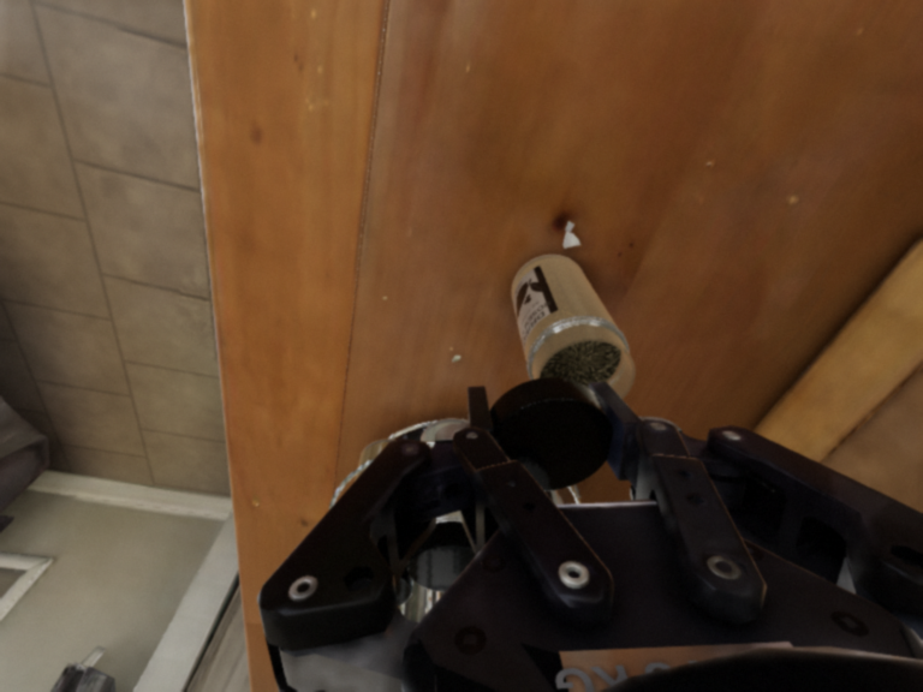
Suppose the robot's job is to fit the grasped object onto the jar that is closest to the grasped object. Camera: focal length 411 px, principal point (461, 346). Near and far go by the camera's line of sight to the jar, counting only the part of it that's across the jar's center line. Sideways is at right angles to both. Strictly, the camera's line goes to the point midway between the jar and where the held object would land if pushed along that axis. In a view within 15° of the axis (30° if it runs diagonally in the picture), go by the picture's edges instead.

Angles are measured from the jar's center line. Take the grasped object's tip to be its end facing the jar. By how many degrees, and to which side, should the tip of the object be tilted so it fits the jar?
3.5° to the right
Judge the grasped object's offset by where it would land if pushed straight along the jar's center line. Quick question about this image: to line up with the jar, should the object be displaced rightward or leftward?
It should be displaced rightward.
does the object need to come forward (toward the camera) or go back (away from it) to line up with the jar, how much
forward, 1.1 mm
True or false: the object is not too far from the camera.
False
